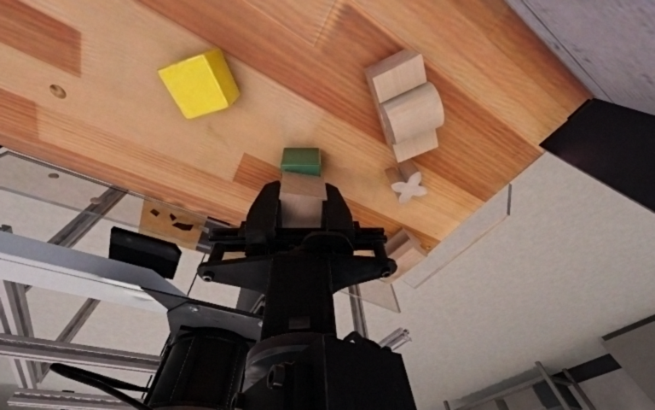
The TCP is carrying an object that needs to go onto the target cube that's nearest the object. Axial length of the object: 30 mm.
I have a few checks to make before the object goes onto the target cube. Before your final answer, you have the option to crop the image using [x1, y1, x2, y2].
[240, 130, 350, 240]
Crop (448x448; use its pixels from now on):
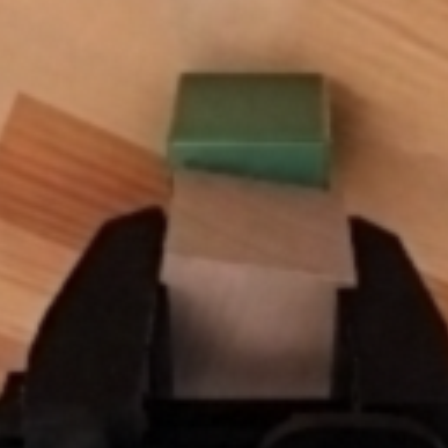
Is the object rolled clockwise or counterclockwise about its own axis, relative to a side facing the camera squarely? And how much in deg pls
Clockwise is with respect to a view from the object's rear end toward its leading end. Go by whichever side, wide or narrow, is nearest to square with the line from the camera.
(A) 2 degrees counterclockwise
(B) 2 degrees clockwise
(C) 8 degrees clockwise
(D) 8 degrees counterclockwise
C
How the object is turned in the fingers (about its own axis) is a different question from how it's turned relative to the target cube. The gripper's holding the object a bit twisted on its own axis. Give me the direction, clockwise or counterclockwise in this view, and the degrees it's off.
Clockwise, 8°
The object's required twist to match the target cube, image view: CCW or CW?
CCW
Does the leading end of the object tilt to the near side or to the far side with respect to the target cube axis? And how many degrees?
2 degrees to the far side
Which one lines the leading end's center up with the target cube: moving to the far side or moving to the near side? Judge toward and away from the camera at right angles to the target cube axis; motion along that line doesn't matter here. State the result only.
Near side
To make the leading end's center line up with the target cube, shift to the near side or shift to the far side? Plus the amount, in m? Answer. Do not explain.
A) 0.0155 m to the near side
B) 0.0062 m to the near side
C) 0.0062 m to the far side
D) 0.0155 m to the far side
B
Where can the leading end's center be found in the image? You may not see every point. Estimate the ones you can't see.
(249, 247)
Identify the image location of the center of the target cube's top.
(250, 210)
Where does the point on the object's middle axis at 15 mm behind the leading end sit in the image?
(248, 293)
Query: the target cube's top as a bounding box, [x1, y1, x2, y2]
[164, 138, 331, 276]
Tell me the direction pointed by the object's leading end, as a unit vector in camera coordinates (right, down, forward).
[-0.08, -0.57, 0.82]
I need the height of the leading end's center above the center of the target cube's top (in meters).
0.0028
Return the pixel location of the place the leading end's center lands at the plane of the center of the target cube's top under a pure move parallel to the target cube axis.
(250, 239)
